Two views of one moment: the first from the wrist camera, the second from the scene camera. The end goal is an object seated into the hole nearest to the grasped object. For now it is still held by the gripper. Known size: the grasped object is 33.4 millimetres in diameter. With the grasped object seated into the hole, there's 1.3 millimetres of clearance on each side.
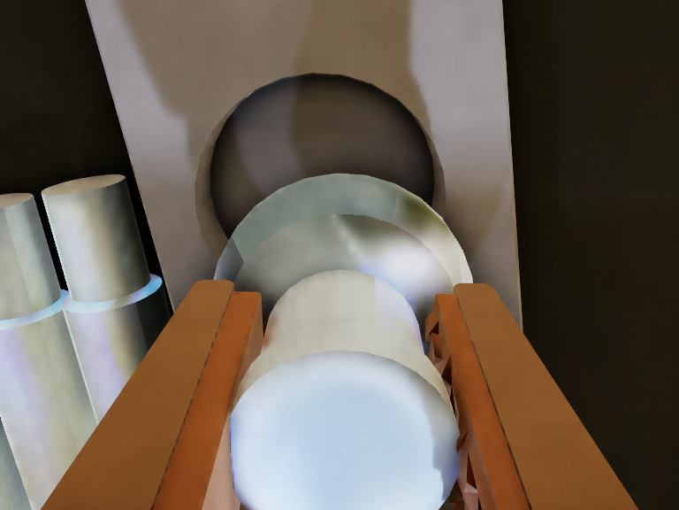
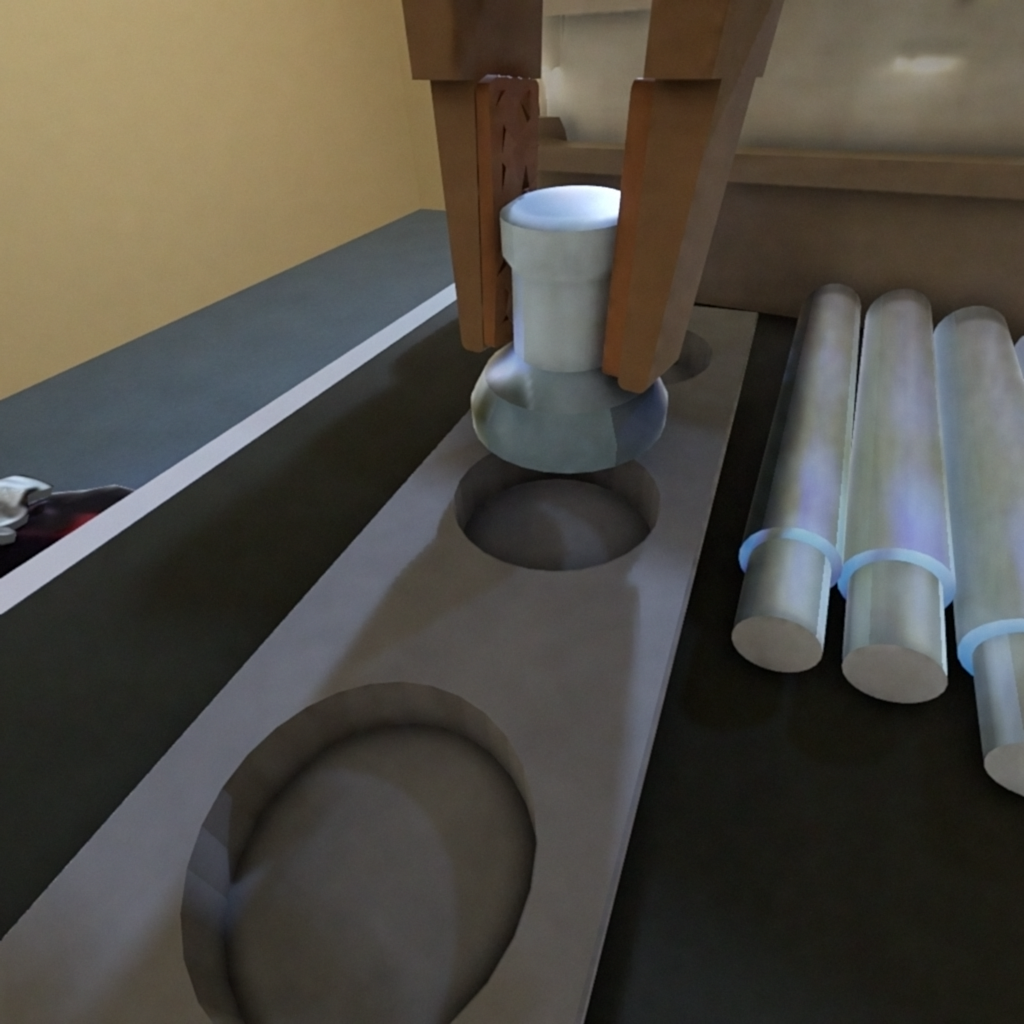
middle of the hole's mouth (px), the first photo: (320, 204)
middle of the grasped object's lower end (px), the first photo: (342, 297)
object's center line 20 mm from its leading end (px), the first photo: (342, 374)
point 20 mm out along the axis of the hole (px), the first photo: (315, 250)
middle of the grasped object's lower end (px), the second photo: (567, 413)
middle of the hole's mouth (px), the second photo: (555, 495)
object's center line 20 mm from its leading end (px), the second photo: (568, 302)
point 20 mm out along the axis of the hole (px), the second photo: (555, 394)
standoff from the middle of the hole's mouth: 10 mm
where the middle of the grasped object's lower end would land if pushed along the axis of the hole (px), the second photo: (567, 459)
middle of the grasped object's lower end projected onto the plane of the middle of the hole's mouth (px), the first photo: (342, 270)

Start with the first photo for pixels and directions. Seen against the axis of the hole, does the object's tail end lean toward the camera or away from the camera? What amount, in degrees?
1° toward

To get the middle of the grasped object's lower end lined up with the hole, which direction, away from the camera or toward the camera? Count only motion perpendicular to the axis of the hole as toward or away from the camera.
toward

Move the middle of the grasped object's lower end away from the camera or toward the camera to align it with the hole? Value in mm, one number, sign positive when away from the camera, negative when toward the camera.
-10

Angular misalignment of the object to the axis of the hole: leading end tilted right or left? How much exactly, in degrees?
1° right

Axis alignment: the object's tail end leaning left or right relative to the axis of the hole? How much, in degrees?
1° left
